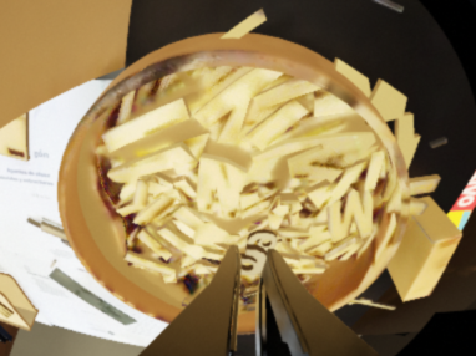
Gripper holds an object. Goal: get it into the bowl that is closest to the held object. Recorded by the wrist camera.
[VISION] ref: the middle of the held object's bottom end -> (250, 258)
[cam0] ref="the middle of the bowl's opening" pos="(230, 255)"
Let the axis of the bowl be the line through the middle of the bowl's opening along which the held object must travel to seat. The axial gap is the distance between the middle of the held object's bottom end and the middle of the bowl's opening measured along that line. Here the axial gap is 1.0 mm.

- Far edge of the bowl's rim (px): (234, 332)
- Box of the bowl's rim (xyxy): [65, 67, 402, 331]
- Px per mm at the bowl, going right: 2.4
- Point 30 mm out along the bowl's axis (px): (228, 320)
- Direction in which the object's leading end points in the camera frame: [-0.02, -0.69, 0.72]
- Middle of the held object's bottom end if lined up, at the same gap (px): (230, 257)
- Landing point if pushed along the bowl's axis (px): (250, 256)
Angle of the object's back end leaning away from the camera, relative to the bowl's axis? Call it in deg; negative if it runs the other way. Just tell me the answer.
0
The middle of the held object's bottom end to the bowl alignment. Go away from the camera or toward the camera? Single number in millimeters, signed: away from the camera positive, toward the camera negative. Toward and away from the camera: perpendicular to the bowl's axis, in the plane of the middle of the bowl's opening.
-0.5
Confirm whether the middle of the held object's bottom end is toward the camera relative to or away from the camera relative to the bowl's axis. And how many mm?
Away, 0.5 mm
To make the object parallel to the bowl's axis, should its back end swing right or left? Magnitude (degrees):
Right, 1°
